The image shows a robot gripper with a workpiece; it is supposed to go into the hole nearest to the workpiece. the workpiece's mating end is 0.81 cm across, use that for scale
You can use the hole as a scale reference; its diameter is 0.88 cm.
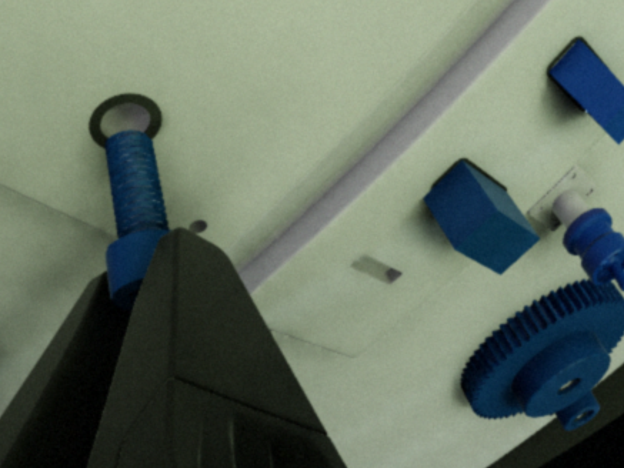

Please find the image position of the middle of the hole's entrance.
[125, 123]

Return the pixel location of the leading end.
[128, 144]

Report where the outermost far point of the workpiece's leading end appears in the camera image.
[132, 157]

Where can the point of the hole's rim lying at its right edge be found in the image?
[150, 116]

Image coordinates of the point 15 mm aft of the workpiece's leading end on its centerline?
[141, 219]

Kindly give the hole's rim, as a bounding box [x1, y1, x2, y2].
[100, 103, 150, 143]

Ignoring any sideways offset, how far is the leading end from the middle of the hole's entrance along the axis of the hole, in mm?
5.2 mm

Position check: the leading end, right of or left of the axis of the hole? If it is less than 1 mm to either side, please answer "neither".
neither

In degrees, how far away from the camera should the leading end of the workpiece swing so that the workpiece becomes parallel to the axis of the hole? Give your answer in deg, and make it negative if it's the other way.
13

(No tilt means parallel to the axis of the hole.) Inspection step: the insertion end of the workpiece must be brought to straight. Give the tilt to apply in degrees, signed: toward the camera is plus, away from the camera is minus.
-13°

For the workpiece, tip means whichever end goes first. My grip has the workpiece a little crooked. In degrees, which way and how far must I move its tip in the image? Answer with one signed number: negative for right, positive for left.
4°

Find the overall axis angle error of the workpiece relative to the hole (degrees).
14
